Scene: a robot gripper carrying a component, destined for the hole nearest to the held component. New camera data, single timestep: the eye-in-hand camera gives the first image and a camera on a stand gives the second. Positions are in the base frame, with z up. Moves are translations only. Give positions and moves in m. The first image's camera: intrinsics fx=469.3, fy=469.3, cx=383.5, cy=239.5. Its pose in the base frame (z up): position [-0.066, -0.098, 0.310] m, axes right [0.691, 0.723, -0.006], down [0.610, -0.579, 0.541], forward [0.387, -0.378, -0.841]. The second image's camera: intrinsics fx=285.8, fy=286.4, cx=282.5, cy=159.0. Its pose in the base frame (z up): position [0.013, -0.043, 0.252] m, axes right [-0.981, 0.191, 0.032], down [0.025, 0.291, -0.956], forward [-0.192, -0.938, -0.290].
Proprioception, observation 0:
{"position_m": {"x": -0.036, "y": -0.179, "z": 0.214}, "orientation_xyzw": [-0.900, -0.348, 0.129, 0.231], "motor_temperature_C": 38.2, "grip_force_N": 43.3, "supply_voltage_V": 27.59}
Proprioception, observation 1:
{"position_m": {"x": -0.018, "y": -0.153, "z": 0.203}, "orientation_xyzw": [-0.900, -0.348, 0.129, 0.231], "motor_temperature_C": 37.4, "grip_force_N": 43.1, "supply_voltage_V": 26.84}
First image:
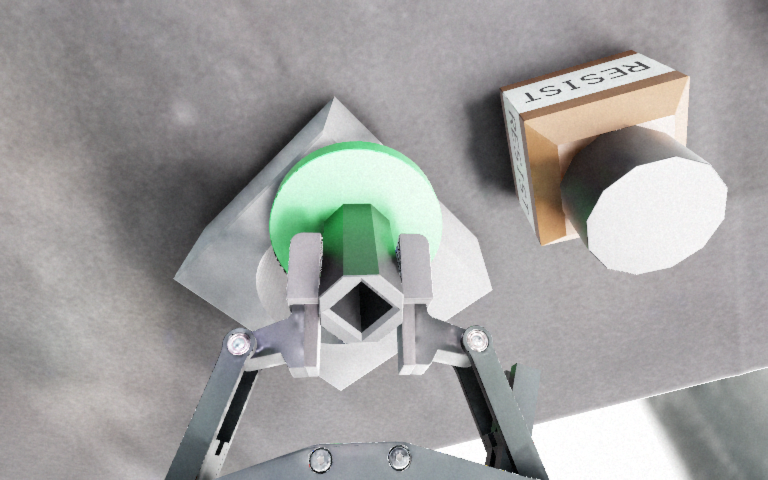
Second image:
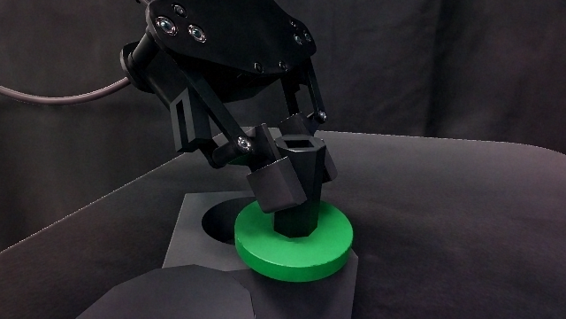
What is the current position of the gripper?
{"x": -0.018, "y": -0.153, "z": 0.203}

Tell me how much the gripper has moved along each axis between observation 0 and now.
{"x": 0.018, "y": 0.026, "z": -0.011}

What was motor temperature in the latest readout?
37.4 C

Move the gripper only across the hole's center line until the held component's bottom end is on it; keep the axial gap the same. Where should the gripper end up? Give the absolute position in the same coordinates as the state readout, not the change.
{"x": -0.002, "y": -0.182, "z": 0.203}

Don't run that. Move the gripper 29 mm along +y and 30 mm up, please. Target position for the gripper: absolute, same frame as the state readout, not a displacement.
{"x": -0.018, "y": -0.124, "z": 0.233}
